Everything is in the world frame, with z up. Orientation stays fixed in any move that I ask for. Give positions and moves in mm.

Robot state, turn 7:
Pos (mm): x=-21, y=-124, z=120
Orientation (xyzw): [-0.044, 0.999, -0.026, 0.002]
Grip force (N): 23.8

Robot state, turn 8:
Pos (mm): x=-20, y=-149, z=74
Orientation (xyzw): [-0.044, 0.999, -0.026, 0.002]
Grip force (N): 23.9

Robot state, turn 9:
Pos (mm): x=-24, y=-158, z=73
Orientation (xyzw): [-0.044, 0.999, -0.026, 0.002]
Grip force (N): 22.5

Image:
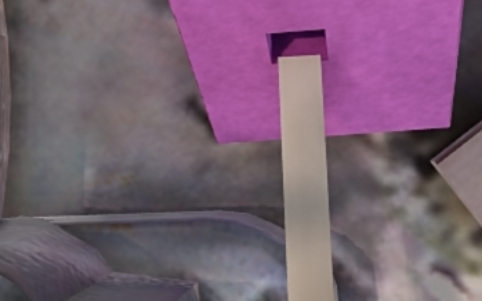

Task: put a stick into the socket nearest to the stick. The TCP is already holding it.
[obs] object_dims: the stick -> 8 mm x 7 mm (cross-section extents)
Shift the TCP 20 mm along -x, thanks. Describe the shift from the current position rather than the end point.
x=-20, y=0, z=0
